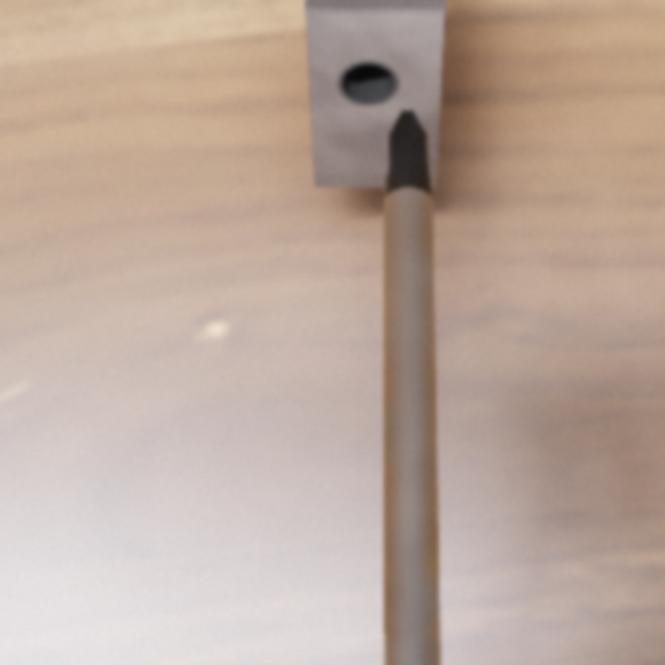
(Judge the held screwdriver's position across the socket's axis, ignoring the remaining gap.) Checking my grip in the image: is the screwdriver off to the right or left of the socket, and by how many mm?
Right, 4.9 mm

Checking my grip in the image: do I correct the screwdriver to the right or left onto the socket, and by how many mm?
Left, 4.9 mm

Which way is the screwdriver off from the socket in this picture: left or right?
right
